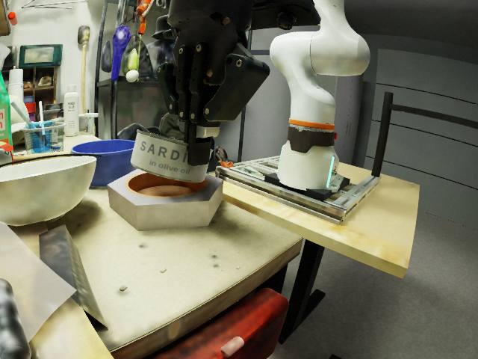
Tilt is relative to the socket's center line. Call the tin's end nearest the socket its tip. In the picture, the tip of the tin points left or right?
left
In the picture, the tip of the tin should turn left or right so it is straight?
right
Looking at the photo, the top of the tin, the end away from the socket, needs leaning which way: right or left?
left
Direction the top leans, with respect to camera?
Away from the camera.
